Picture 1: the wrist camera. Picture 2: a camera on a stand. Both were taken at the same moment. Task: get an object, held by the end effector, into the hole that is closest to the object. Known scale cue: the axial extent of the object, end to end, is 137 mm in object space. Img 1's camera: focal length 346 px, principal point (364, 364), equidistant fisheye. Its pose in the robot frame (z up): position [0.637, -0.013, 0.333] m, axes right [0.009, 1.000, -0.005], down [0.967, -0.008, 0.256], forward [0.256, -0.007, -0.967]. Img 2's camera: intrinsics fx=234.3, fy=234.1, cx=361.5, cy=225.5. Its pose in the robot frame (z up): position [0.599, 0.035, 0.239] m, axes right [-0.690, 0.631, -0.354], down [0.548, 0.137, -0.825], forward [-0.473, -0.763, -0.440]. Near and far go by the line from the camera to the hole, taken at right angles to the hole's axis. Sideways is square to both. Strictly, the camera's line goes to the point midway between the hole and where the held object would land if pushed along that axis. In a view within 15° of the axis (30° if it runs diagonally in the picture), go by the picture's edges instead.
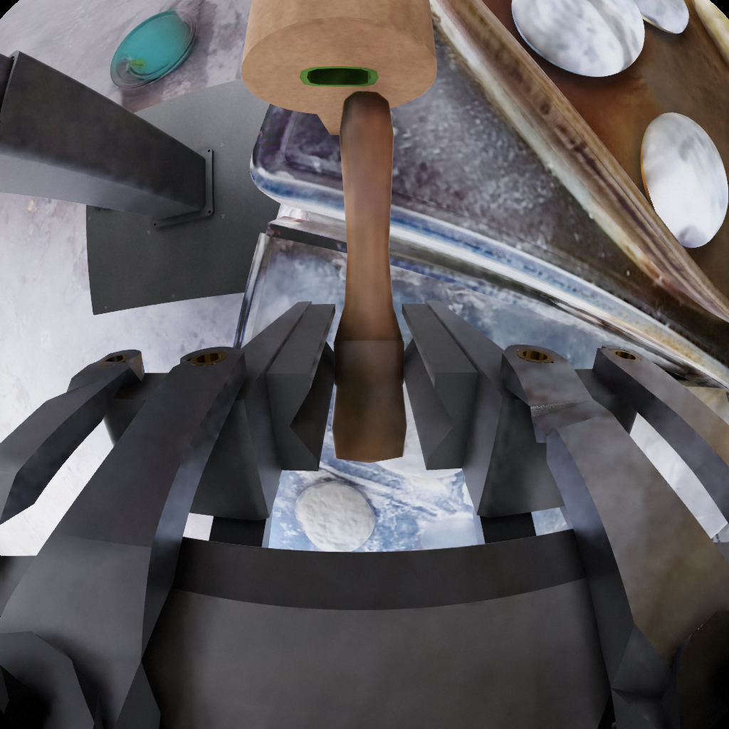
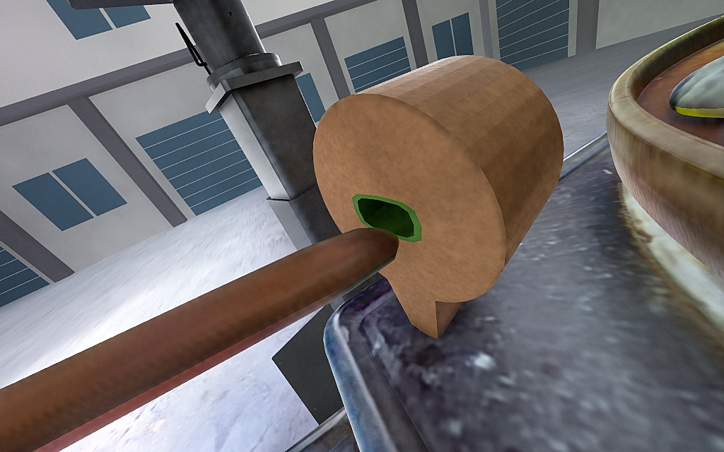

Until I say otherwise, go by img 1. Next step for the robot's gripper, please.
Tilt the object's tail end 14° further from the camera, pivoting on its leading end. Move the object 11 mm to the left. Then slide it straight in.

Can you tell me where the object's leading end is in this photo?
(366, 93)

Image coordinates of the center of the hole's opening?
(339, 76)

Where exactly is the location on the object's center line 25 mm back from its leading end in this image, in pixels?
(366, 140)

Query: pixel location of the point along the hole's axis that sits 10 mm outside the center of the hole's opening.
(338, 96)

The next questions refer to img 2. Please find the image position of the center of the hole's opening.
(383, 217)

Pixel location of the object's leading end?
(387, 235)

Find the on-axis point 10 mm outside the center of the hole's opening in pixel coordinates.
(363, 233)

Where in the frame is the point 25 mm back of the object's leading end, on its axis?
(313, 273)

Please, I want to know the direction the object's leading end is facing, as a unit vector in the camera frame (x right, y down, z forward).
[0.76, -0.33, 0.57]

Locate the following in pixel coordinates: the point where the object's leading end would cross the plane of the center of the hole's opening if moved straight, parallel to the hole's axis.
(406, 218)

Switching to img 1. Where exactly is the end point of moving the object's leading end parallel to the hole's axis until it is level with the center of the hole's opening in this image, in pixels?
(365, 75)

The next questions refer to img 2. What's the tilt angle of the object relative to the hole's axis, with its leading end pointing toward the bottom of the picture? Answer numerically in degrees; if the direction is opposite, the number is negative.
12

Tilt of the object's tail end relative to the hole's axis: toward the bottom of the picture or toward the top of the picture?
up
